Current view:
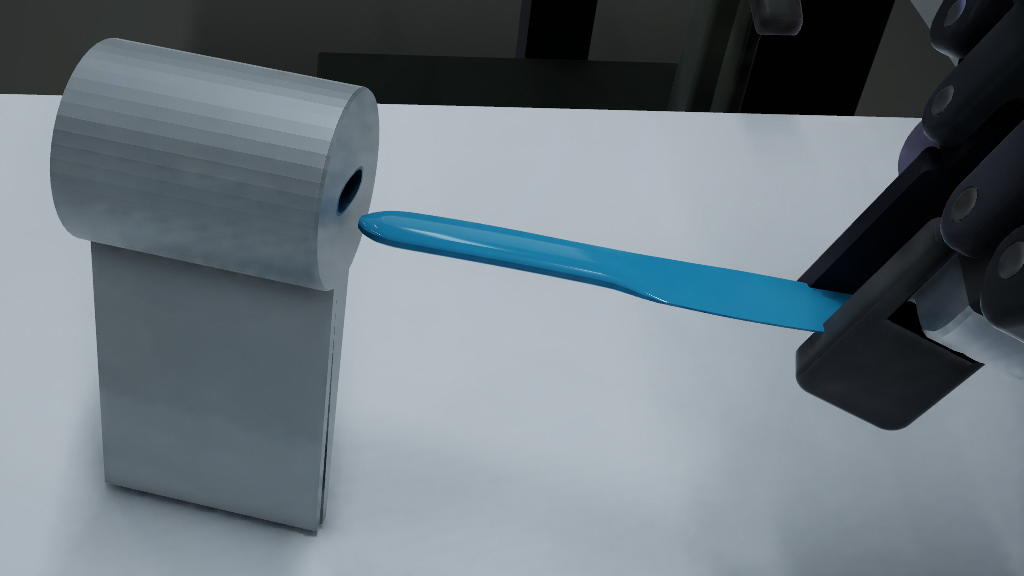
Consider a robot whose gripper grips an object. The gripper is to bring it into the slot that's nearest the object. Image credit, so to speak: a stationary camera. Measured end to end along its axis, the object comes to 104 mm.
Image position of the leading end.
[360, 221]

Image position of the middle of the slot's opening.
[350, 190]

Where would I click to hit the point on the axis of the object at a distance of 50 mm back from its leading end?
[642, 273]

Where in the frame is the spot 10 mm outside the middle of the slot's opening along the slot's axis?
[405, 202]

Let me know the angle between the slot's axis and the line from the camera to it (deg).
76 deg

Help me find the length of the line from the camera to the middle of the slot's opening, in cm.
20.5 cm

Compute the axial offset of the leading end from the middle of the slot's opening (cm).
0.3 cm

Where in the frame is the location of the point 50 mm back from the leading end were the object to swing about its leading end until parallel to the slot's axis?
[640, 280]

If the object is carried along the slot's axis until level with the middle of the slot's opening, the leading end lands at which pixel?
[346, 218]

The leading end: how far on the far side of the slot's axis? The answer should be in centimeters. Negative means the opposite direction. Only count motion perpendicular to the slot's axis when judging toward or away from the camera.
+0.1

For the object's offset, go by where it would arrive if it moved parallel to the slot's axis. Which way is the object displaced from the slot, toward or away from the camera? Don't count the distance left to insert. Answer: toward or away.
away

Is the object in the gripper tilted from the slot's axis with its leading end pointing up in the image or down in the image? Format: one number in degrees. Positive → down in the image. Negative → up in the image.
+1
